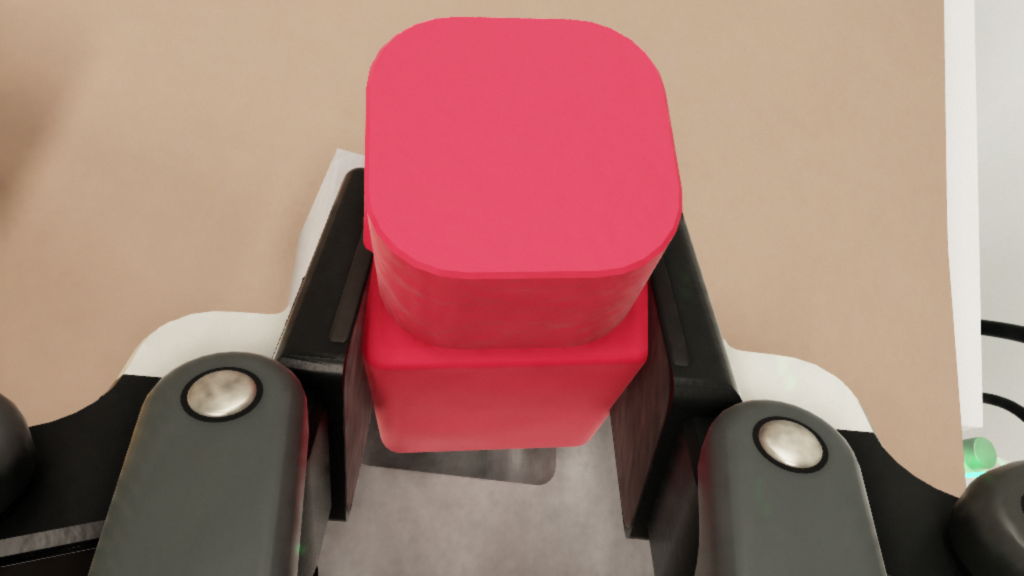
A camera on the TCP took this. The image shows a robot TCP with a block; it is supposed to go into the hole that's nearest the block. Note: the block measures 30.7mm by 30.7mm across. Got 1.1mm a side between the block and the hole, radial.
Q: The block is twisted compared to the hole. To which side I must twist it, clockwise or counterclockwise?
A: Clockwise
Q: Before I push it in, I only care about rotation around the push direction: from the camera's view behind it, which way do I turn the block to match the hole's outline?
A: Clockwise
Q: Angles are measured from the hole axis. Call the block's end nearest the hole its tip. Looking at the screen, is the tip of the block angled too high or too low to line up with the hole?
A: Too low
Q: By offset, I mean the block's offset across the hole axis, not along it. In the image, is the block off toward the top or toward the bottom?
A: Top
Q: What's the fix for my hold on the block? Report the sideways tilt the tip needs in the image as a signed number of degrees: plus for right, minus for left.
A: -18°
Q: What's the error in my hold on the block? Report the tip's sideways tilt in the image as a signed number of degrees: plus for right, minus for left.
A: 18°
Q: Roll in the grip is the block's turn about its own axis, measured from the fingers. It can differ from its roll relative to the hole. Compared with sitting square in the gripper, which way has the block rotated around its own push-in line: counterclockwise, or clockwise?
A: It has rotated counterclockwise, by 7 degrees.
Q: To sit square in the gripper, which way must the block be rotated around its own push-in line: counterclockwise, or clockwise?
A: It must be rotated clockwise, by 7 degrees.
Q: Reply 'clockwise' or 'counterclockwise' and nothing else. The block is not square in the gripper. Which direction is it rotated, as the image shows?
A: counterclockwise
